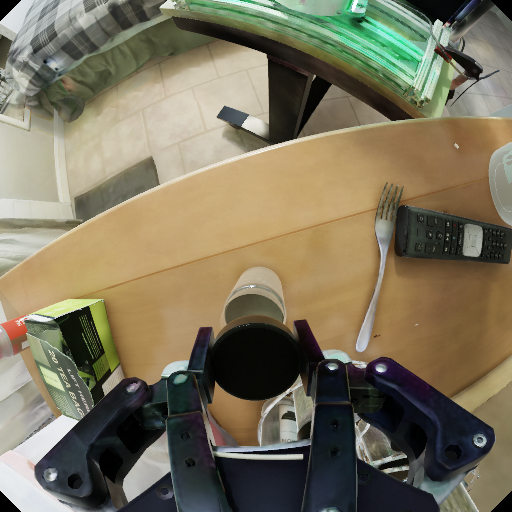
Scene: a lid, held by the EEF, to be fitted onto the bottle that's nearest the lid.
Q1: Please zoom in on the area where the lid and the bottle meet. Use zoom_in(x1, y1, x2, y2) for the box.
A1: zoom_in(170, 250, 350, 430)
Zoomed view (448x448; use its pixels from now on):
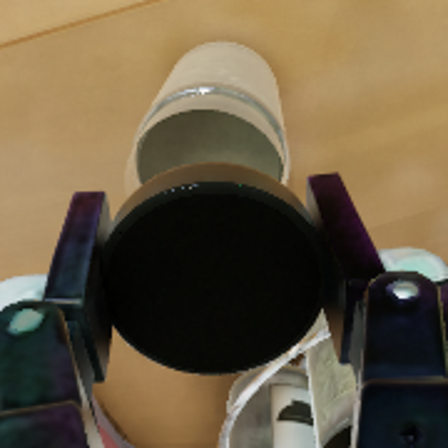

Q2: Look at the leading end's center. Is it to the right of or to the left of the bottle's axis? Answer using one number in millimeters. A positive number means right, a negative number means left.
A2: 4.3

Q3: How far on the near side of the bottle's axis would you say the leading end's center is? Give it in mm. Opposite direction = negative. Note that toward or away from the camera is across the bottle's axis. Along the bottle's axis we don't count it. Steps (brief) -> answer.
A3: Leading end at (212,260), bottle at (208,168)
Gap along the axis ≈ 34.8 mm
Pushed straight on, it lands at (221,194)
Its miss has a component of 23.7 px to the far side
Scale that way ≈ 3.46 px/mm
Offset = 23.7 / 3.46 = 6.8 mm
=> -6.8

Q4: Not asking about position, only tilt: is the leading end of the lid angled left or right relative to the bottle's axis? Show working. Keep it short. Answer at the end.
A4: Leading end at (212,260)
10 mm back along its center line: (213,283)
If it were straight, that would be at (209,285)
The difference has a component of 3.7 px right
At about 5.12 px/mm, that's 3.7 / 5.12 = 0.7 mm
Its tail end leans asin(0.7 / 10) = 4° that way, so its leading end points left
=> left

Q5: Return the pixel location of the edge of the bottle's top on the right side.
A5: (278,178)

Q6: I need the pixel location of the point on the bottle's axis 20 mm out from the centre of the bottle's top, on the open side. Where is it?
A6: (202,200)

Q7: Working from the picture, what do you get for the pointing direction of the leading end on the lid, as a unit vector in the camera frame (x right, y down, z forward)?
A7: [-0.02, -0.08, 1.00]

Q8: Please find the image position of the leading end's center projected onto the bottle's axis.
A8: (196,229)

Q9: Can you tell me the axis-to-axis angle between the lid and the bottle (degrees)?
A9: 5
